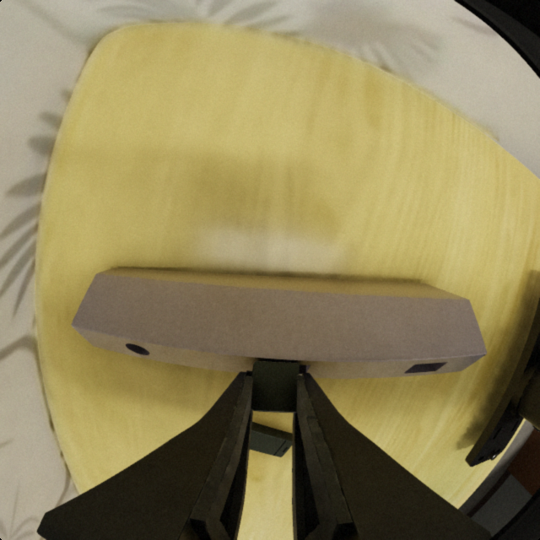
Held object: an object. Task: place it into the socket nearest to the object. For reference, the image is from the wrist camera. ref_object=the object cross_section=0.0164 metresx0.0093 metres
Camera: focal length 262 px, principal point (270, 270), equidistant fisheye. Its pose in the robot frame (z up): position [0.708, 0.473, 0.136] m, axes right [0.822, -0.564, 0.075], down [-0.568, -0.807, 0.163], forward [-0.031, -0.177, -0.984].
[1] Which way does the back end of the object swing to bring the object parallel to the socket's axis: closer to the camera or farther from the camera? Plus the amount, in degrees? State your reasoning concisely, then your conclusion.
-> If it were straight, the object would be seen about 70° from end-on
It's seen about 76° from end-on
Its back end leans 76 - 70 = 6° farther from the camera, so its leading end points closer to the camera
Answer: Closer, 6 degrees
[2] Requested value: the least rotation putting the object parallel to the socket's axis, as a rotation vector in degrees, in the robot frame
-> [-5, 3, -1]
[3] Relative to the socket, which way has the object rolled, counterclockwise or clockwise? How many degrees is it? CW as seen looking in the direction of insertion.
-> Counterclockwise, 1 degree
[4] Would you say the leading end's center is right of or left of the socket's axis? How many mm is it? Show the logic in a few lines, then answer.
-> Leading end at (276, 364), socket at (284, 368)
Gap along the axis ≈ 0.8 mm
Pushed straight in, it lands at (276, 362)
Its miss has a component of 9.0 px left
Scale that way ≈ 2.64 px/mm
Offset = 9.0 / 2.64 = 3.4 mm
Answer: Left, 3.4 mm
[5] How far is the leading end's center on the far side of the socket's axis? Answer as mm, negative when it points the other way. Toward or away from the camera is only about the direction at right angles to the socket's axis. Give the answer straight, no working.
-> -6.5
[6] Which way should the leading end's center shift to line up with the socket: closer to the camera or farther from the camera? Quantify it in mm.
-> Farther, 6.5 mm
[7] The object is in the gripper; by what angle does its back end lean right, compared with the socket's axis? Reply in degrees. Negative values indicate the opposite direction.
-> 1
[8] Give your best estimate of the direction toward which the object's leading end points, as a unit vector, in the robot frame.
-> [0.50, 0.53, -0.69]
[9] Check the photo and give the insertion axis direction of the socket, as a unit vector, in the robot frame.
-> [0.47, 0.46, -0.76]
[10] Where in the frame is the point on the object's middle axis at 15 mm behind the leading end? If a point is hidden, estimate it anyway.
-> (273, 404)
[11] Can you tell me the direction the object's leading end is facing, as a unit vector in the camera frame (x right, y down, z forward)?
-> [0.06, -0.82, 0.57]
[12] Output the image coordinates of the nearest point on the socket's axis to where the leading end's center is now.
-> (284, 370)
